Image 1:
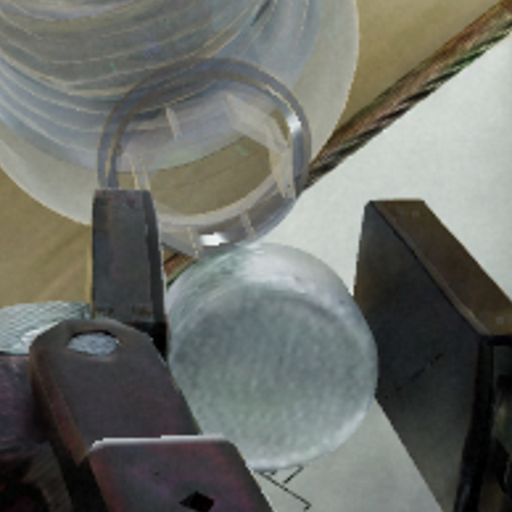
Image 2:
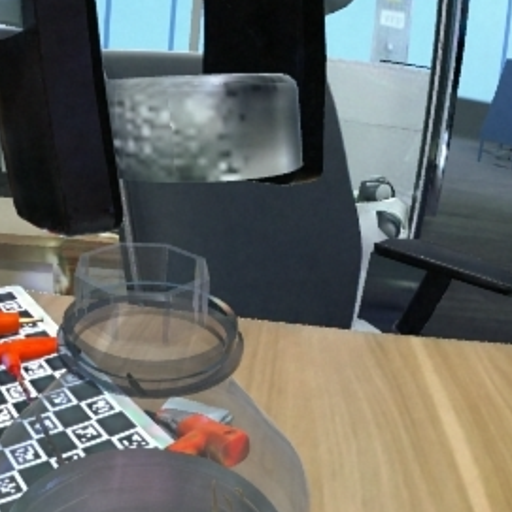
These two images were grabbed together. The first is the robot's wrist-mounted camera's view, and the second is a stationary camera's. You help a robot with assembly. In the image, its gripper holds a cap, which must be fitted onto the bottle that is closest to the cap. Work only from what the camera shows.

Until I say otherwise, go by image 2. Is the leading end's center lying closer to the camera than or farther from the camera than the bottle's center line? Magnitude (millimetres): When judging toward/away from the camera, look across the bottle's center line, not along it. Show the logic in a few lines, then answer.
Image 2: leading end at (200, 163), bottle at (141, 266)
Image 1: leading end at (255, 338), bottle at (216, 191)
Let g be the gap along the axis, d the offset away from image 2's camera, and s the offset to the right in image 2
s ≈ 7.4 mm
In image 2 it looks 13.6 mm out along the axis: 0.92 g + 0.4 d - 0.02 s = 13.6
In image 1 it looks -2.0 mm across the axis (right is positive): 0.84 d + 0.55 s = -2.0
Solving: g = 18.1 mm, d = -7.2 mm
Final answer: closer, 7.2 mm
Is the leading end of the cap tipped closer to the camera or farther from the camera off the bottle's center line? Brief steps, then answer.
If it were straight, the cap would be seen about 78° from end-on
It's seen about 81° from end-on
Its rear end leans 81 - 78 = 3° farther from the camera, so its leading end points closer to the camera
Final answer: closer
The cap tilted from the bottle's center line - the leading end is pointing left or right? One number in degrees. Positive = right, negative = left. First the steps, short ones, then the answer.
Leading end at (200, 163)
10 mm back along its center line: (197, 86)
If it were straight, that would be at (206, 86)
The difference has a component of 8.3 px left
At about 7.94 px/mm, that's 8.3 / 7.94 = 1.0 mm
Its rear end leans asin(1.0 / 10) = 6° that way, so its leading end points right
Final answer: +6
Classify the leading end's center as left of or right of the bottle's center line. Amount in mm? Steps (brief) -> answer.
Leading end at (200, 163), bottle at (141, 266)
Gap along the axis ≈ 18.1 mm
Pushed straight on, it lands at (191, 289)
Its miss has a component of 50.4 px right
Scale that way ≈ 6.85 px/mm
Offset = 50.4 / 6.85 = 7.4 mm
Final answer: right, 7.4 mm
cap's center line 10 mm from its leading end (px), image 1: (270, 382)
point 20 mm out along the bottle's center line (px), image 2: (147, 136)
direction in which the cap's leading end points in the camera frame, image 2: [0.03, 0.95, 0.31]
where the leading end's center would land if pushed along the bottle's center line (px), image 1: (225, 256)
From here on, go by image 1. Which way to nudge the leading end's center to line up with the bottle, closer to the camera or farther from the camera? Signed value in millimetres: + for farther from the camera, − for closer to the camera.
-10.1
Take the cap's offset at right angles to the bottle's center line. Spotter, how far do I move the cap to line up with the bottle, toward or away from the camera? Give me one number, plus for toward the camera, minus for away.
+10.1 mm
